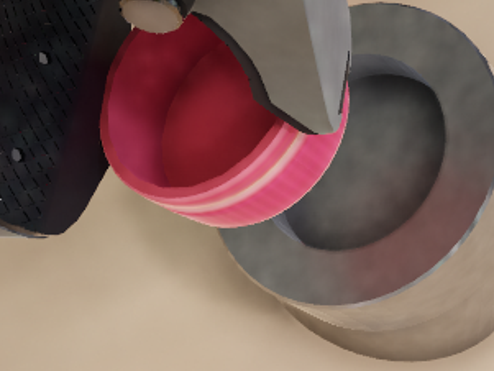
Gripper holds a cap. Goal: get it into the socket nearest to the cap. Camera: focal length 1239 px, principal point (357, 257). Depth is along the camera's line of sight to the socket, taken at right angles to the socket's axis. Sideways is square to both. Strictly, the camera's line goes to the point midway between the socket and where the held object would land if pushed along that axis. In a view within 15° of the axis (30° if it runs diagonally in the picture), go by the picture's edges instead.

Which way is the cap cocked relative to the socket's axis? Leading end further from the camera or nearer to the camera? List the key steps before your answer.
Leading end at (254, 125)
10 mm back along its center line: (223, 101)
If it were straight, that would be at (226, 103)
The difference has a component of 3.7 px further from the camera
At about 4.68 px/mm, that's 3.7 / 4.68 = 0.8 mm
Its back end leans asin(0.8 / 10) = 5° that way, so its leading end points nearer to the camera
=> Nearer
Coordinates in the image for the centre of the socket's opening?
(347, 150)
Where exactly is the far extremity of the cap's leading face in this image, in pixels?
(192, 75)
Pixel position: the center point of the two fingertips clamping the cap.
(235, 127)
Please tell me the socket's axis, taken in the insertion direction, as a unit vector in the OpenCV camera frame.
[0.41, 0.27, 0.87]
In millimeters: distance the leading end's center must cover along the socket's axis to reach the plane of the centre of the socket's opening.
34.5 mm
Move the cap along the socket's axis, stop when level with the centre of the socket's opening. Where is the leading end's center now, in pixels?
(338, 187)
